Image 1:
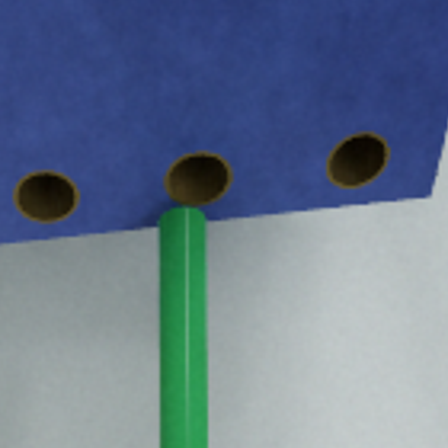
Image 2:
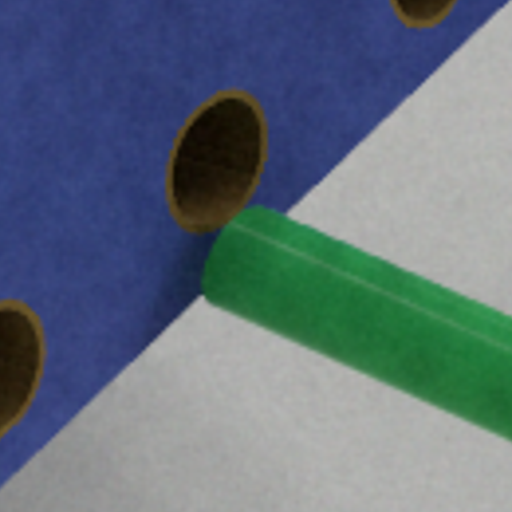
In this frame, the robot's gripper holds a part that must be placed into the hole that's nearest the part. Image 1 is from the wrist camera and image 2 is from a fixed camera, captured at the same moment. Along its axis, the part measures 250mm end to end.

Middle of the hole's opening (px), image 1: x=198, y=179
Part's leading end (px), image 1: x=182, y=222
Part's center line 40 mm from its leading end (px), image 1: x=180, y=432
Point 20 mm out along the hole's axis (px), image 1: x=200, y=269
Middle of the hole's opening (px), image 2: x=217, y=161
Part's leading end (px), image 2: x=238, y=256
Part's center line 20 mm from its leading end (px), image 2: x=462, y=360
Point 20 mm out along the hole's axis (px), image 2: x=436, y=219
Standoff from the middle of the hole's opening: 3 mm
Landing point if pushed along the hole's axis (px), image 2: x=211, y=249
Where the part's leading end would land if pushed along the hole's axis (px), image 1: x=182, y=211

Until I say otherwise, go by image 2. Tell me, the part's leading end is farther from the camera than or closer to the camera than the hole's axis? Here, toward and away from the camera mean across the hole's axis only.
Farther

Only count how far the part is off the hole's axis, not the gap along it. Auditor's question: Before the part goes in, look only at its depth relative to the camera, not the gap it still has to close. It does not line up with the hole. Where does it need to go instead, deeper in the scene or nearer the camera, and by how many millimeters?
Nearer the camera, 2 mm

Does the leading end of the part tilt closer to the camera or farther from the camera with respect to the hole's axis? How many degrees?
Closer, 6°

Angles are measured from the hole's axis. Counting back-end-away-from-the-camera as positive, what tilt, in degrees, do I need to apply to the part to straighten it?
-6 degrees

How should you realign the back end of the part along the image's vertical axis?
Tilt it up

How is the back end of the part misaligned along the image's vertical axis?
Tilted down

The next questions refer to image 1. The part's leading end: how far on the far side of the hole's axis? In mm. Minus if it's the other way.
6

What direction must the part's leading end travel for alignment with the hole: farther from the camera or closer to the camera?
Closer

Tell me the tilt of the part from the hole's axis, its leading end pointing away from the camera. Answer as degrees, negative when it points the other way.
-11

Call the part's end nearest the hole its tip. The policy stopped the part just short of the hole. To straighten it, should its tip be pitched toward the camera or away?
Its tip should be pitched away from the camera.
